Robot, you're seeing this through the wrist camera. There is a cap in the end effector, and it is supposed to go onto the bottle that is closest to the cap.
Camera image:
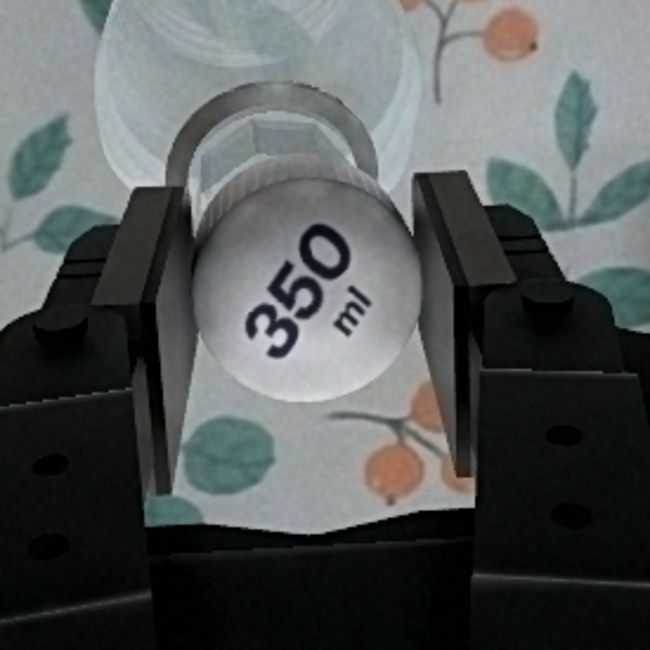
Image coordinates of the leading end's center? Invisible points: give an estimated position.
(300, 258)
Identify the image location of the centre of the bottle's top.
(279, 228)
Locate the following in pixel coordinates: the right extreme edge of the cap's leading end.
(407, 241)
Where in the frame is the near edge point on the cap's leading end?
(285, 154)
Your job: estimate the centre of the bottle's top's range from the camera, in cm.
17.1 cm
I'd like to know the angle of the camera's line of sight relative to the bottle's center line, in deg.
31 degrees
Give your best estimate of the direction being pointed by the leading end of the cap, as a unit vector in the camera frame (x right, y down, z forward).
[-0.10, -0.13, 0.99]
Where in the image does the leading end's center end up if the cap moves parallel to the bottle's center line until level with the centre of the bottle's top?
(297, 234)
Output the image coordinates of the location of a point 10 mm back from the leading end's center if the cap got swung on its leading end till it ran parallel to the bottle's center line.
(307, 300)
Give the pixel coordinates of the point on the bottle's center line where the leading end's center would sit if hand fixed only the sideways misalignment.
(282, 252)
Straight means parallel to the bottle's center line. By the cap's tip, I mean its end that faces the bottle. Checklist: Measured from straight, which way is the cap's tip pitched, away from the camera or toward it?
The tip is pitched 15° away from the camera.
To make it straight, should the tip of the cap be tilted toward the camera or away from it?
The tip should be tilted 15° toward the camera.
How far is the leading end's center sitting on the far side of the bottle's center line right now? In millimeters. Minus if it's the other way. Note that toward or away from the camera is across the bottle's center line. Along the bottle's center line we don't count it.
+2
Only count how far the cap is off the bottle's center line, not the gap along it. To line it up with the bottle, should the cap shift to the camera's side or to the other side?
the camera's side
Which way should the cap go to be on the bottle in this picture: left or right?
left
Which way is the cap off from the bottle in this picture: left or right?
right
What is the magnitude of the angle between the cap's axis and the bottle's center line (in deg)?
15 degrees
